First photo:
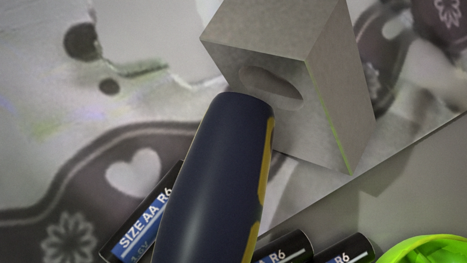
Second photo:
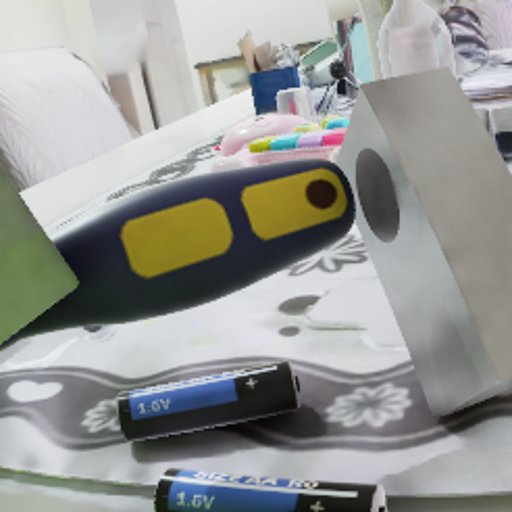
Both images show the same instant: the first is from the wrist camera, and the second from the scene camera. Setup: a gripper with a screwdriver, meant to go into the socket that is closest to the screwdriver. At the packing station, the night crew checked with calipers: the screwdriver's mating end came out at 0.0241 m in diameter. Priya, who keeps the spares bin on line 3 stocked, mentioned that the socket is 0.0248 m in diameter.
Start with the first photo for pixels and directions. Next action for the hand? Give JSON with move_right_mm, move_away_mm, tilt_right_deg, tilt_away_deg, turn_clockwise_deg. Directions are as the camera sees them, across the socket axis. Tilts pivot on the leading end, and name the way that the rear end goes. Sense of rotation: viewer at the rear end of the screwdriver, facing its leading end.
{"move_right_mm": 5.0, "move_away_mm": 1.6, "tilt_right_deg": -14, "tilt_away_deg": 0, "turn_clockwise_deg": 0}
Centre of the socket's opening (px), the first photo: (270, 89)
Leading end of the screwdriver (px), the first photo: (246, 101)
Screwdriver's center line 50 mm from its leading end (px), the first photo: (202, 251)
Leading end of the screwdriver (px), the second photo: (336, 196)
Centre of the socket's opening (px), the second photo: (376, 195)
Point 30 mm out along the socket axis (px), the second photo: (266, 224)
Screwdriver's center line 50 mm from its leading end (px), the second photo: (158, 251)
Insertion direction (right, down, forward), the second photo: [0.96, -0.25, 0.09]
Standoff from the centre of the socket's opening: 9 mm
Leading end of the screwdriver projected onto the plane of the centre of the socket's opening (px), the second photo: (367, 188)
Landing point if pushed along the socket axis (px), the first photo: (258, 79)
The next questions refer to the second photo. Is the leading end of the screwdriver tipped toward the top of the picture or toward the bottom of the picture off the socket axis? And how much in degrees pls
Up, 2 deg
